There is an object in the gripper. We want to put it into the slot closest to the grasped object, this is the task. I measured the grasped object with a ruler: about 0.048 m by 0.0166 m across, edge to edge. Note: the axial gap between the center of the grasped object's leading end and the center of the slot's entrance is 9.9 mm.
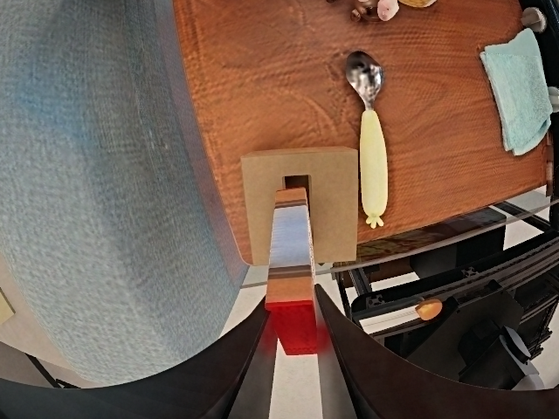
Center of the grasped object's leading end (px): (296, 220)
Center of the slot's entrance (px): (298, 213)
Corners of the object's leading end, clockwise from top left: (275, 189), (305, 185), (313, 247), (288, 249)
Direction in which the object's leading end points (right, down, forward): [0.04, -0.59, 0.81]
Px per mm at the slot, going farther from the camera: 1.5
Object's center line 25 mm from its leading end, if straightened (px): (296, 237)
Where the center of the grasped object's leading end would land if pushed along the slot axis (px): (296, 215)
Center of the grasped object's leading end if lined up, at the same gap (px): (298, 218)

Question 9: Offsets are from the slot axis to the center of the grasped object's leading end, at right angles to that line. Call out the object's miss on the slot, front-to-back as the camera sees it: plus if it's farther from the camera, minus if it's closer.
+2 mm

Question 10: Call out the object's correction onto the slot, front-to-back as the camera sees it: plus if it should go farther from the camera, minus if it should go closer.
-2 mm

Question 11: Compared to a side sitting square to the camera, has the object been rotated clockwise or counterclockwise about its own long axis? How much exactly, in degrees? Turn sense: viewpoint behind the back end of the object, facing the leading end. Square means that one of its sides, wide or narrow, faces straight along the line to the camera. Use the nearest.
7.0° counterclockwise

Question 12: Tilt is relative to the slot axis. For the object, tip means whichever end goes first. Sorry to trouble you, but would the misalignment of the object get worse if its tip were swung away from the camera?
No

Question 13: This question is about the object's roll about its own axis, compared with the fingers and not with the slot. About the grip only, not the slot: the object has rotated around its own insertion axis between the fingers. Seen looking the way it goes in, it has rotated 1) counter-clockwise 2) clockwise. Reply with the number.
1

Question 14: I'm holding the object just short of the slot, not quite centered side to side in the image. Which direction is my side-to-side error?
Leftward.

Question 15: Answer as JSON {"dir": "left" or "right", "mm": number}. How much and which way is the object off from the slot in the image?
{"dir": "left", "mm": 2}

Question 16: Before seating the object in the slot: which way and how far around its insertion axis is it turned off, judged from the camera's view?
counterclockwise 4.9°

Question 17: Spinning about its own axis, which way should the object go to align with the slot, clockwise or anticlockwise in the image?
It should go clockwise.
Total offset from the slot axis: 2 mm
